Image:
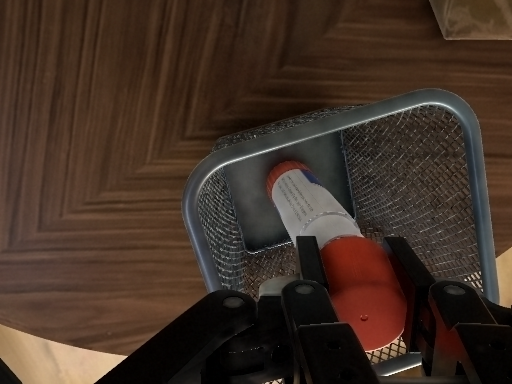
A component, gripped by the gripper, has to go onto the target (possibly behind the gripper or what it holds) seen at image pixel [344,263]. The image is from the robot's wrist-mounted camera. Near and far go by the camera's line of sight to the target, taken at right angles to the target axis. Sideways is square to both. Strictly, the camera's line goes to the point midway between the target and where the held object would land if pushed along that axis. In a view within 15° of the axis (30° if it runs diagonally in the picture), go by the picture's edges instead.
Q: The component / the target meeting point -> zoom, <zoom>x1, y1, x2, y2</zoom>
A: <zoom>270, 210, 420, 360</zoom>
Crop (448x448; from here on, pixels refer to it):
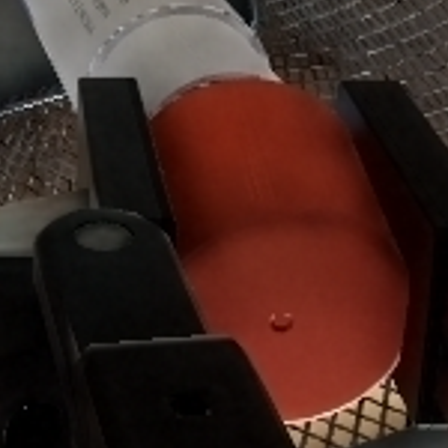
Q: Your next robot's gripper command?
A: Swing the component's tail end 11 deg right, pivoting on its leading end. Move the component 1.5 mm farther from the camera. Then guide it straight on.
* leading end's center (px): (240, 179)
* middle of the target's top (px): (222, 160)
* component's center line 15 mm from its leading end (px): (263, 257)
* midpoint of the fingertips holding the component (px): (232, 157)
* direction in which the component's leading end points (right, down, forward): [0.02, -0.39, 0.92]
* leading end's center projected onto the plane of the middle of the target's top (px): (219, 149)
